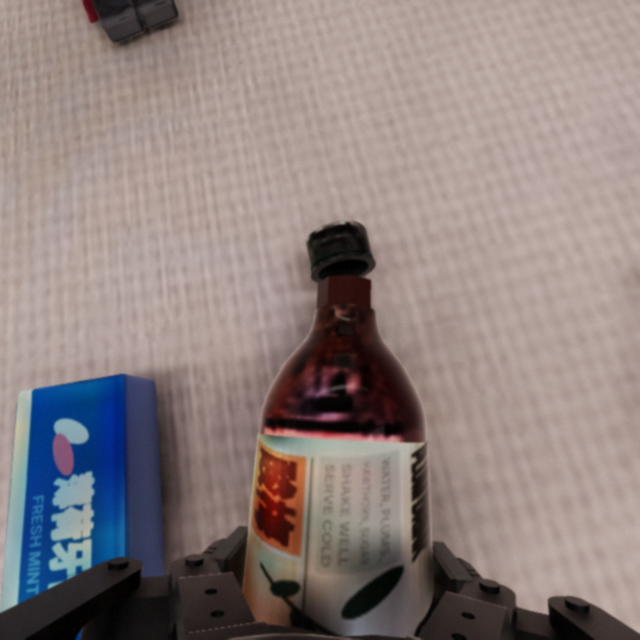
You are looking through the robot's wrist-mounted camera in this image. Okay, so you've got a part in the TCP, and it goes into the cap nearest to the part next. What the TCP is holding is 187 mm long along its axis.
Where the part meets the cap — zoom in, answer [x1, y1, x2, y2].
[190, 120, 530, 460]
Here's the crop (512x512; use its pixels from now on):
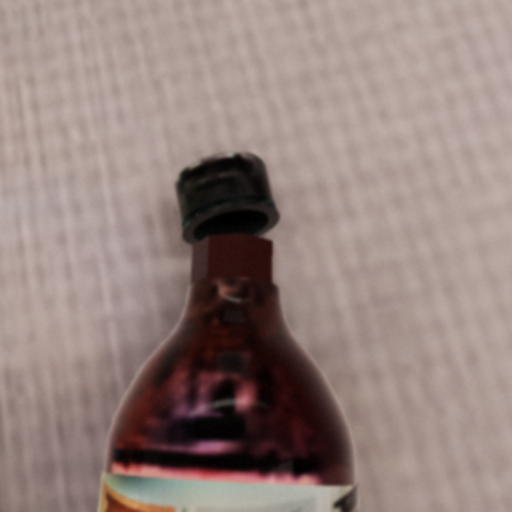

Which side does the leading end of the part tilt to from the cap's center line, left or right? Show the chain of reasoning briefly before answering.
Leading end at (235, 248)
50 mm back along its center line: (229, 432)
If it were straight, that would be at (273, 429)
The difference has a component of 43.6 px left
At about 3.93 px/mm, that's 43.6 / 3.93 = 11.1 mm
Its tail end leans asin(11.1 / 50) = 13° that way, so its leading end points right
Answer: Right

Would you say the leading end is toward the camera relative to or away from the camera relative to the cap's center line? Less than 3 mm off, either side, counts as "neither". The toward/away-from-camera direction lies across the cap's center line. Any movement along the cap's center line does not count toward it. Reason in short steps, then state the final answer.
Leading end at (235, 248), cap at (231, 227)
Gap along the axis ≈ 10.1 mm
Pushed straight in, it lands at (228, 215)
Its miss has a component of 11.8 px toward the camera
Scale that way ≈ 1.34 px/mm
Offset = 11.8 / 1.34 = 8.8 mm
Answer: Toward

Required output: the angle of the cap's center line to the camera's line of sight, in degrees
68°

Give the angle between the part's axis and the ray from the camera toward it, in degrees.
69°

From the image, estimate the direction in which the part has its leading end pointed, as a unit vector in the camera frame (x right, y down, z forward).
[0.05, -0.96, 0.27]

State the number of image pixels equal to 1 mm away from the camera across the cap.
1.3

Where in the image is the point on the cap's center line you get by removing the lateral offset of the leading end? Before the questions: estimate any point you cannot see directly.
(237, 258)
